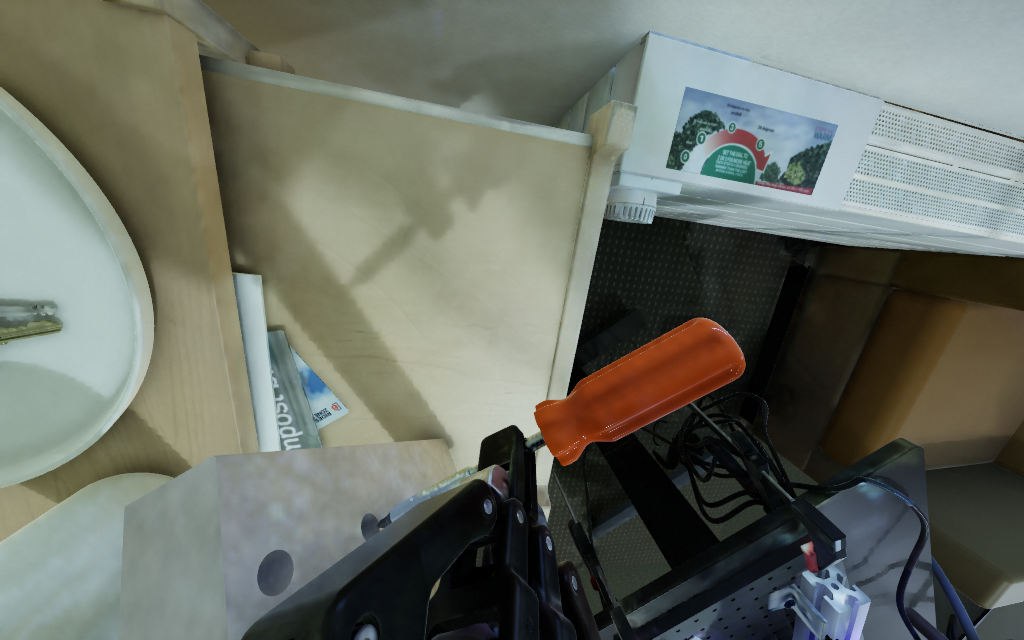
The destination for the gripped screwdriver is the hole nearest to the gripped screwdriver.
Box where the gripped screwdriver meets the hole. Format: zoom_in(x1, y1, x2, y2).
zoom_in(350, 470, 450, 570)
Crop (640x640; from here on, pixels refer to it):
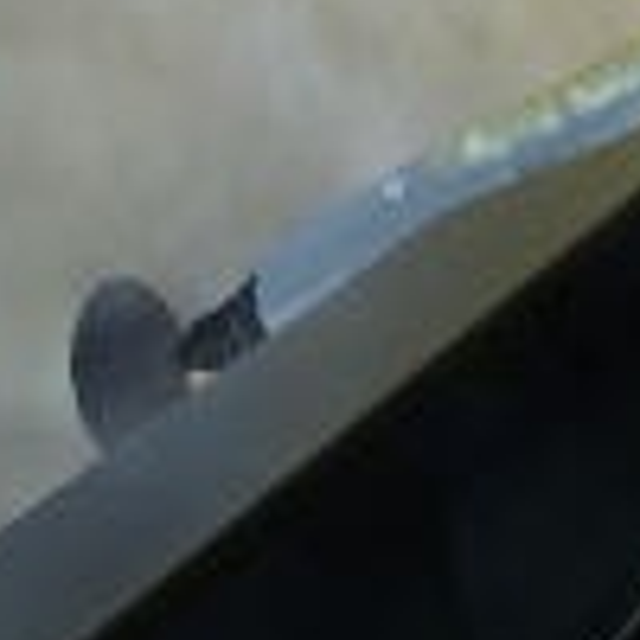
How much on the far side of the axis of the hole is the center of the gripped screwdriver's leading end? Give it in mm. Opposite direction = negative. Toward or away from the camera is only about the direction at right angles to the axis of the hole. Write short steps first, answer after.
Leading end at (176, 358), hole at (132, 370)
Gap along the axis ≈ 1.4 mm
Pushed straight in, it lands at (161, 366)
Its miss has a component of 30.2 px farther from the camera
Scale that way ≈ 8.89 px/mm
Offset = 30.2 / 8.89 = 3.4 mm
=> 3.4
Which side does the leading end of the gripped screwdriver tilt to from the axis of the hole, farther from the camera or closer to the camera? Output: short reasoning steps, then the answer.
If it were straight, the gripped screwdriver would be seen about 54° from end-on
It's seen about 47° from end-on
Its back end leans 54 - 47 = 7° closer to the camera, so its leading end points farther from the camera
=> farther
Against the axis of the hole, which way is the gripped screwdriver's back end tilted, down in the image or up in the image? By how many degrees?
down, 1°
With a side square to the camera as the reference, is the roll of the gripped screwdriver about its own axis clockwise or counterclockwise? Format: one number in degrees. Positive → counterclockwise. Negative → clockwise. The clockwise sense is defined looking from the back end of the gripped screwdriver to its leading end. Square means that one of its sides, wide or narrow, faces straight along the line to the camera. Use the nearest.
7
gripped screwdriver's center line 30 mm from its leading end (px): (469, 202)
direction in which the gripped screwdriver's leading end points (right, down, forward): [-0.84, 0.52, 0.16]
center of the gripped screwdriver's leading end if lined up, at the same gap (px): (147, 361)
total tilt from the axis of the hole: 8°
